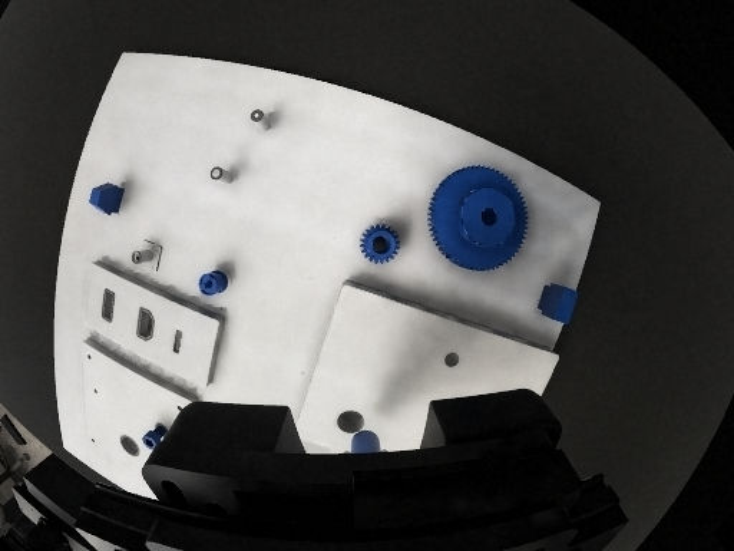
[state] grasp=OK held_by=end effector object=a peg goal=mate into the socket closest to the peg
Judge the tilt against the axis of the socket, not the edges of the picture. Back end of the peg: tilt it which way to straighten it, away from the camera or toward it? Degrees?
Away from the camera, 13°
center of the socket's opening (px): (350, 422)
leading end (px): (365, 442)
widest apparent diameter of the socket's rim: 27 px
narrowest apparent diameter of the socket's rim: 22 px
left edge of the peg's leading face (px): (351, 442)
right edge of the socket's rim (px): (364, 422)
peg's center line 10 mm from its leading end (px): (365, 449)
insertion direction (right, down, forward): [-0.02, -0.12, 0.99]
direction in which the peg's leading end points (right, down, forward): [-0.02, 0.12, 0.99]
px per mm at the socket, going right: 1.6
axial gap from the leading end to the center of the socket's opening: 22.2 mm
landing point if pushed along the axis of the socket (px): (364, 422)
